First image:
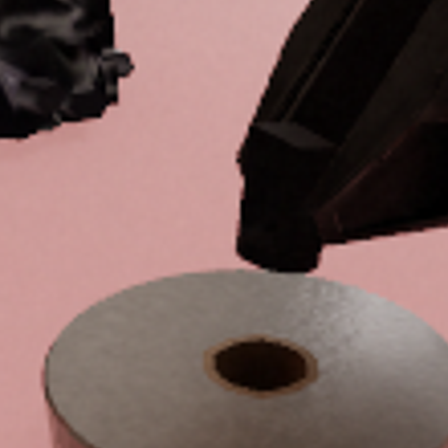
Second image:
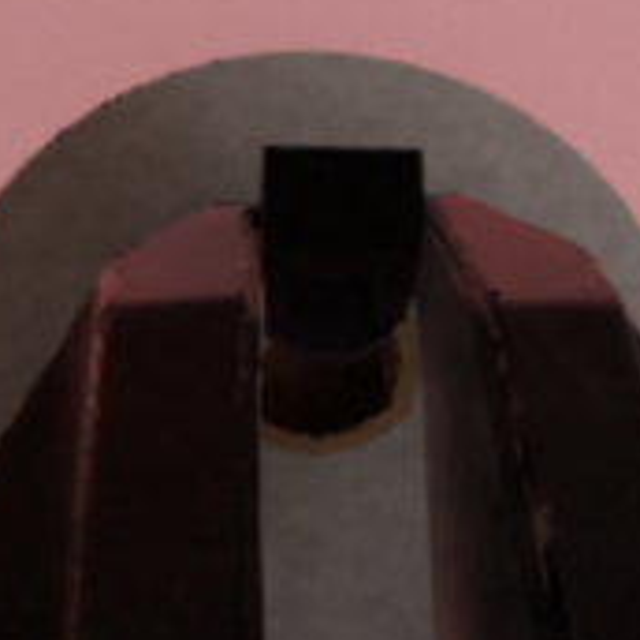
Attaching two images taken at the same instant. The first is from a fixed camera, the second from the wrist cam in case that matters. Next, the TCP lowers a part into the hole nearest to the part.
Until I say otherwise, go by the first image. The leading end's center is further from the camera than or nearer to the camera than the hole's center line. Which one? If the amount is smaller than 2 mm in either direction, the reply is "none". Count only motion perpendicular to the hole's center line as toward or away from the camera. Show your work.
The first image: leading end at (276, 260), hole at (260, 364)
The second image: leading end at (327, 289), hole at (314, 357)
Let g be the gap along the axis, d the offset away from the first image's camera, and s the offset to the right in the first image
s ≈ 1.7 mm
In the first image it looks 13.8 mm out along the axis: 0.86 g + 0.51 d = 13.8
In the second image it looks 0.4 mm across the axis (right is positive): 0.85 d - 0.52 s = 0.4
Solving: g = 15.2 mm, d = 1.5 mm
=> none
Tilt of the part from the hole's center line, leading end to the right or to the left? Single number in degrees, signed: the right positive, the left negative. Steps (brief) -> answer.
Leading end at (276, 260)
10 mm back along its center line: (288, 184)
If it were straight, that would be at (279, 186)
The difference has a component of 8.7 px to the right
At about 7.75 px/mm, that's 8.7 / 7.75 = 1.1 mm
Its top leans asin(1.1 / 10) = 6° that way, so its leading end points to the left
=> -6
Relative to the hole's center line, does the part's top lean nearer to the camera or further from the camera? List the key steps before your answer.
If it were straight, the part would be seen about 65° from end-on
It's seen about 71° from end-on
Its top leans 71 - 65 = 6° further from the camera, so its leading end points nearer to the camera
=> Further
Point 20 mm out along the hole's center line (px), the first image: (265, 229)
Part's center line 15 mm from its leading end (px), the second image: (342, 205)
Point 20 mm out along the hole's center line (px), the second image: (327, 227)
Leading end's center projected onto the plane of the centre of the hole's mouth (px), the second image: (317, 383)
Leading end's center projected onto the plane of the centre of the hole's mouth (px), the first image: (272, 359)
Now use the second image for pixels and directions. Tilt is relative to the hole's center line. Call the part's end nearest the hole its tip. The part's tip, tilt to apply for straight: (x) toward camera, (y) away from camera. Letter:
x
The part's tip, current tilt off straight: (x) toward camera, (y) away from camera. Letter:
y
